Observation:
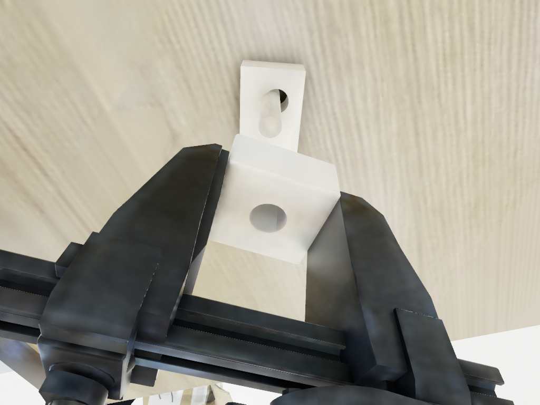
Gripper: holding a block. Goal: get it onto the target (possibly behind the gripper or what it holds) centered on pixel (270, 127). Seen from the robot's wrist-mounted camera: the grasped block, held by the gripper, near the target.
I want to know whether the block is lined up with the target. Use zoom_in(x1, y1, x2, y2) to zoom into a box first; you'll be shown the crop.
zoom_in(160, 90, 340, 270)
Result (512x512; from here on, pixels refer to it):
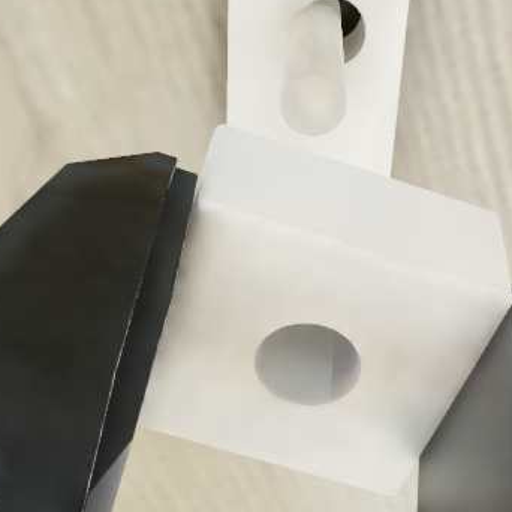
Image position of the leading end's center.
(316, 277)
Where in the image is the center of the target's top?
(313, 105)
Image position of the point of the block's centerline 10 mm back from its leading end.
(311, 335)
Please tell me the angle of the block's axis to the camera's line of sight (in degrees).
36
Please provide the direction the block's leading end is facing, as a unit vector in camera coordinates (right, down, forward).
[0.06, -0.62, 0.78]
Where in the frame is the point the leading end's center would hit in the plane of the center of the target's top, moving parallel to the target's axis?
(317, 154)
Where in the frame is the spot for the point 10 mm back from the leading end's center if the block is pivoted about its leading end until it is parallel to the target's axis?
(316, 327)
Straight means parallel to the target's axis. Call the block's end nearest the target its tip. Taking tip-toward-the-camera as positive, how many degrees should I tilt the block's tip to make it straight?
-6 degrees
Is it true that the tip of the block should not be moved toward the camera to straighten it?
Yes
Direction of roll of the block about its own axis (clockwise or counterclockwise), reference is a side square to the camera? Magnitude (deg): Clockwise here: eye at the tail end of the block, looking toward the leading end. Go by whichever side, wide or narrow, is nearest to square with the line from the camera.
14° clockwise
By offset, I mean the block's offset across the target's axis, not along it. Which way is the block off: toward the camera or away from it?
Away from the camera, 7.1 mm.
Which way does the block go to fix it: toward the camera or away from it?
Toward the camera, 7.1 mm.
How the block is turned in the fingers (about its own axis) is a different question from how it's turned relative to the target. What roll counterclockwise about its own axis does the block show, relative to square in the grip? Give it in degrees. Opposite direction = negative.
0
